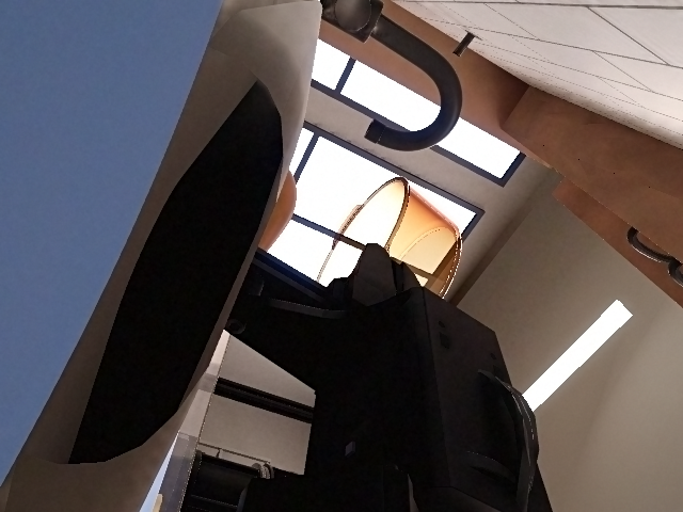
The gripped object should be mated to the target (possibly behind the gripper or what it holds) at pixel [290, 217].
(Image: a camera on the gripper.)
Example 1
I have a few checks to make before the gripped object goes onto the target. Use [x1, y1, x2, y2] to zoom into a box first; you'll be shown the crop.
[220, 110, 470, 360]
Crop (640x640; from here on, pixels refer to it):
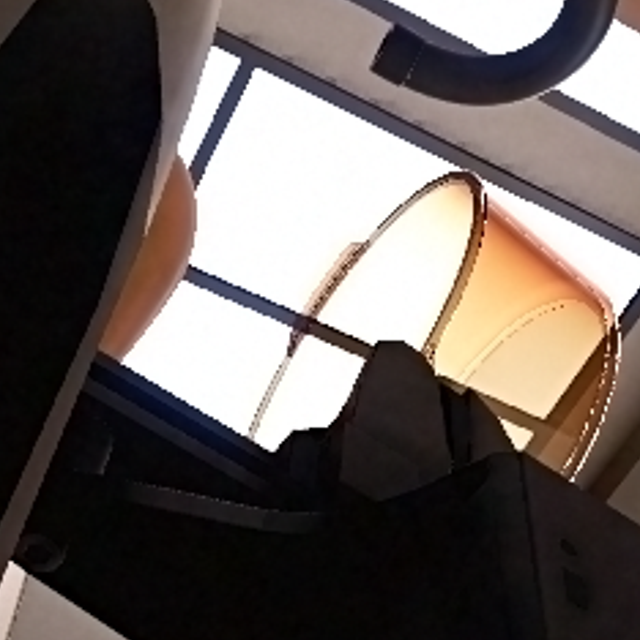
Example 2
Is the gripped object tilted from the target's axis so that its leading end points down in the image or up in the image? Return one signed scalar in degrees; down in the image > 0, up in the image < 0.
-9
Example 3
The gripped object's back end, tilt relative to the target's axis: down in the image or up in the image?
down
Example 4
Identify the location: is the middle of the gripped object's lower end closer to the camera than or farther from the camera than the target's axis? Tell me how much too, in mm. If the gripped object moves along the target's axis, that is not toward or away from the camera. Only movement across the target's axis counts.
Unclear from this view: probably between 18.0 mm closer and 1.0 mm farther. A closer look or another angle would help.
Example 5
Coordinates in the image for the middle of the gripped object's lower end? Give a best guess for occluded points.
(344, 349)
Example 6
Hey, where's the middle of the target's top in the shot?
(180, 275)
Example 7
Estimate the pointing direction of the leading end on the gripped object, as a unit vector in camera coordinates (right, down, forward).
[-0.82, -0.51, -0.25]
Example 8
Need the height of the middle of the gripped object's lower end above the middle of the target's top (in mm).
34.3 mm
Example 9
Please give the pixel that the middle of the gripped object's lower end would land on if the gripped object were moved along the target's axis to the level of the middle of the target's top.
(185, 280)
